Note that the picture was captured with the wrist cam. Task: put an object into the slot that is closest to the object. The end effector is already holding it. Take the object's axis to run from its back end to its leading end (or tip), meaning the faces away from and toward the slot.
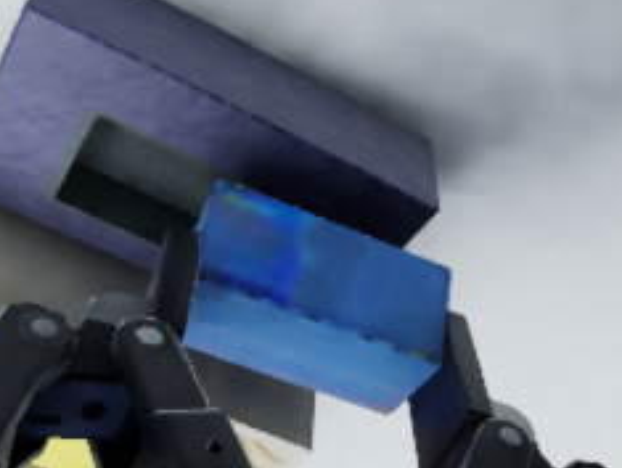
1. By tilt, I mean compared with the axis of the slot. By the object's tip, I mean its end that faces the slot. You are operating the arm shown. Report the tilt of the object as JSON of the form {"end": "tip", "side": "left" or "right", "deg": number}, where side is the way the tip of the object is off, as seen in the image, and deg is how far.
{"end": "tip", "side": "right", "deg": 7}
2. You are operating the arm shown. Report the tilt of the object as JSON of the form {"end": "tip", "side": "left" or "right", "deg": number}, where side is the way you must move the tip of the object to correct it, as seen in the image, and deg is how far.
{"end": "tip", "side": "left", "deg": 7}
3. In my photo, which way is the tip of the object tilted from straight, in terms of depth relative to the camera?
Toward the camera
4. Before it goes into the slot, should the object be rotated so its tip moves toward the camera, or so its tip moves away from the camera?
It should be rotated so its tip moves away from the camera.
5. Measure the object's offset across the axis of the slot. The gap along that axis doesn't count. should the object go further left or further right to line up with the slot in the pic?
further left
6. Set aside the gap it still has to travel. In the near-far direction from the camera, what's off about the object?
It's too far from the camera.
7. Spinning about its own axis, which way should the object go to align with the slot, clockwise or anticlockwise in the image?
It should go clockwise.
